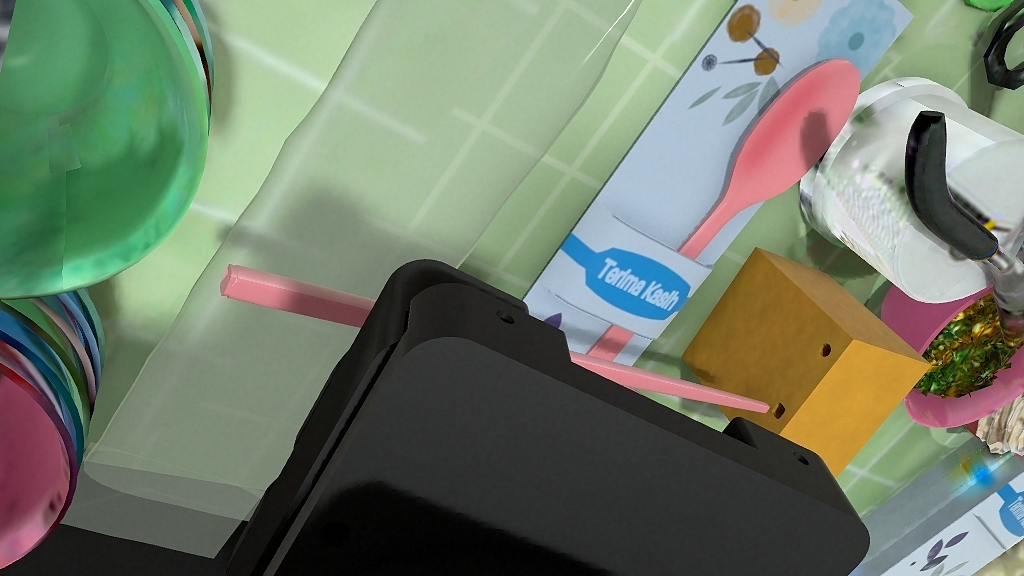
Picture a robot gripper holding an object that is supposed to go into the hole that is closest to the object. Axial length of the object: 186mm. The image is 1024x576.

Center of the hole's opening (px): (778, 410)
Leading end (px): (765, 407)
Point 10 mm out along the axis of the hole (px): (758, 405)
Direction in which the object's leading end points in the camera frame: [0.79, 0.23, 0.57]
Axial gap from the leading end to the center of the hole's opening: 10.4 mm
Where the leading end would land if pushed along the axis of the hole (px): (786, 413)
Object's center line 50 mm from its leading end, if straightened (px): (652, 379)
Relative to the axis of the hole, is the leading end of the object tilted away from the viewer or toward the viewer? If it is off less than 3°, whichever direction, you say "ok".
Away
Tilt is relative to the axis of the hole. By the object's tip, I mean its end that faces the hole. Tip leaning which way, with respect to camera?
Away from the camera.
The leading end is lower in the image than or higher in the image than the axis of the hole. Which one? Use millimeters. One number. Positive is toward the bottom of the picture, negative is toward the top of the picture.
0.2
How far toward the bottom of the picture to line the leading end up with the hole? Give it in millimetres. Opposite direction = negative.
-0.2
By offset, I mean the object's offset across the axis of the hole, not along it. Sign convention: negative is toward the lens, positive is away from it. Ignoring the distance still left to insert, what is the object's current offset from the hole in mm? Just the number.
-3.5
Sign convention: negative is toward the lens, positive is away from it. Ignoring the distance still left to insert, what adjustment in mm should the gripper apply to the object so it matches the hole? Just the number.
3.5
